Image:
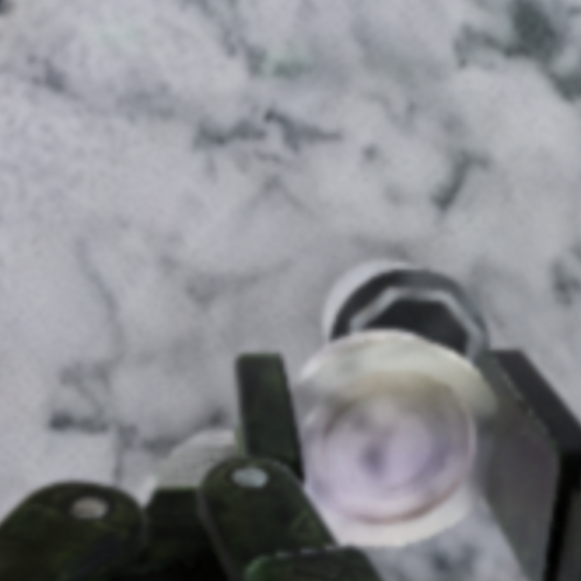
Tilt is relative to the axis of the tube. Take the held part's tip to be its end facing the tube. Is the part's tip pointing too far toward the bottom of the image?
No
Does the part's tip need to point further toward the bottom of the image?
Yes
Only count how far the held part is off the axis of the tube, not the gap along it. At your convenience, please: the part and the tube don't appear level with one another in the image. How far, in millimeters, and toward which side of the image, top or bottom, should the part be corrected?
Toward the top, 7.6 mm
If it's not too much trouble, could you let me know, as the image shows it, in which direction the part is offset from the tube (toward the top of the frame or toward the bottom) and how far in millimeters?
Toward the bottom of the frame, 7.6 mm
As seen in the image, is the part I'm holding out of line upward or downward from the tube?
downward
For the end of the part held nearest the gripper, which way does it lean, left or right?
right
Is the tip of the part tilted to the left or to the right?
The tip is tilted to the left.
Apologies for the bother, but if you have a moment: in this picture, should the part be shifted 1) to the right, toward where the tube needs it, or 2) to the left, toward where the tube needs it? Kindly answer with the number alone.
1
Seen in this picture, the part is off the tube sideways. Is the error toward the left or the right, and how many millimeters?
Toward the left, 7.1 mm
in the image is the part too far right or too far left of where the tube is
too far left
